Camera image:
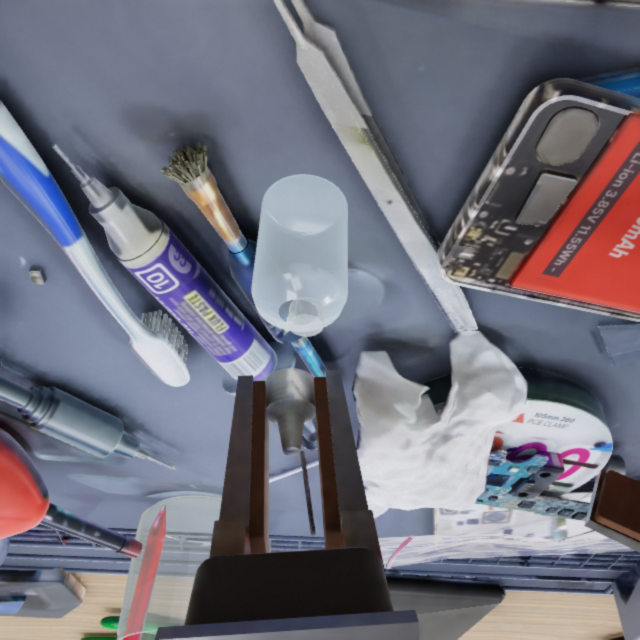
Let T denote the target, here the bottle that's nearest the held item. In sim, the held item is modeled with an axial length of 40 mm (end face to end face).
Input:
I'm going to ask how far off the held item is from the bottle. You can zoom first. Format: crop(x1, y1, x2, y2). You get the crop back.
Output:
crop(160, 220, 450, 510)
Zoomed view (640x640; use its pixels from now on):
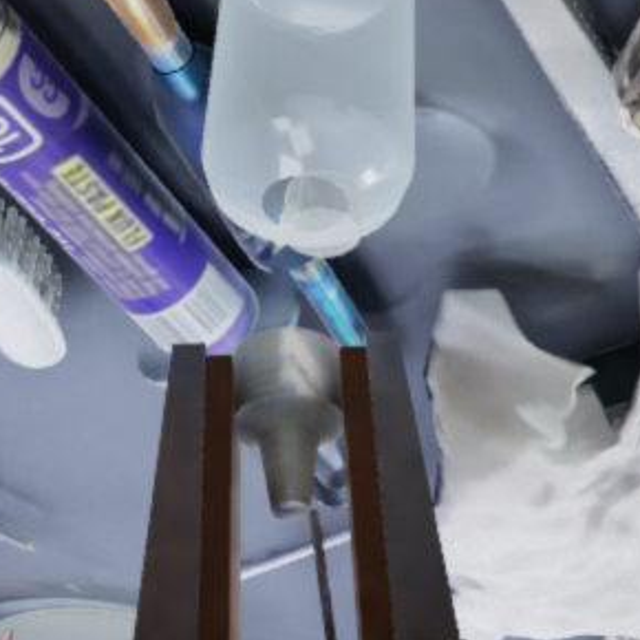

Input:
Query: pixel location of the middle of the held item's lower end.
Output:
(287,359)

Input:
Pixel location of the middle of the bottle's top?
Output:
(322,233)

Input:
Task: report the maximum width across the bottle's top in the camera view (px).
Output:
79 px

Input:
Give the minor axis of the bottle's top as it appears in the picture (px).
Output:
50 px

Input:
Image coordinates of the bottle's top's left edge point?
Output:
(282,231)

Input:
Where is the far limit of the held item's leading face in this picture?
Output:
(286,391)

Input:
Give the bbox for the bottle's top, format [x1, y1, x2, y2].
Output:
[282, 208, 361, 258]

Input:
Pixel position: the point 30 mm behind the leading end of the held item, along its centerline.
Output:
(291,597)

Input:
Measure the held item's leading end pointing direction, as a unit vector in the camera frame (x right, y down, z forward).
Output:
[-0.04, -0.76, 0.64]

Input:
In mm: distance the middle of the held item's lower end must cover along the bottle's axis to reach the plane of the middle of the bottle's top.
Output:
17.7 mm

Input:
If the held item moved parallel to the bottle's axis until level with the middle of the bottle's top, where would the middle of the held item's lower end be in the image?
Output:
(294,241)

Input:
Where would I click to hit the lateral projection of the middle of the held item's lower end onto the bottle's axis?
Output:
(317,351)

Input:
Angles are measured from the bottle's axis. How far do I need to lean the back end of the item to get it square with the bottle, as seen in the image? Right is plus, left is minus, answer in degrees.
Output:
-3°

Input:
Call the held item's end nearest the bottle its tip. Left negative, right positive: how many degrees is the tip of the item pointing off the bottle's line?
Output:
-3°

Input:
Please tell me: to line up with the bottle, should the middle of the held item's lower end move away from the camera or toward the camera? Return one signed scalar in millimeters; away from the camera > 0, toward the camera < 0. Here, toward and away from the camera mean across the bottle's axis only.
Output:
-1.9

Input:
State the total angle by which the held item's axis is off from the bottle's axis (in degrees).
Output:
3 degrees
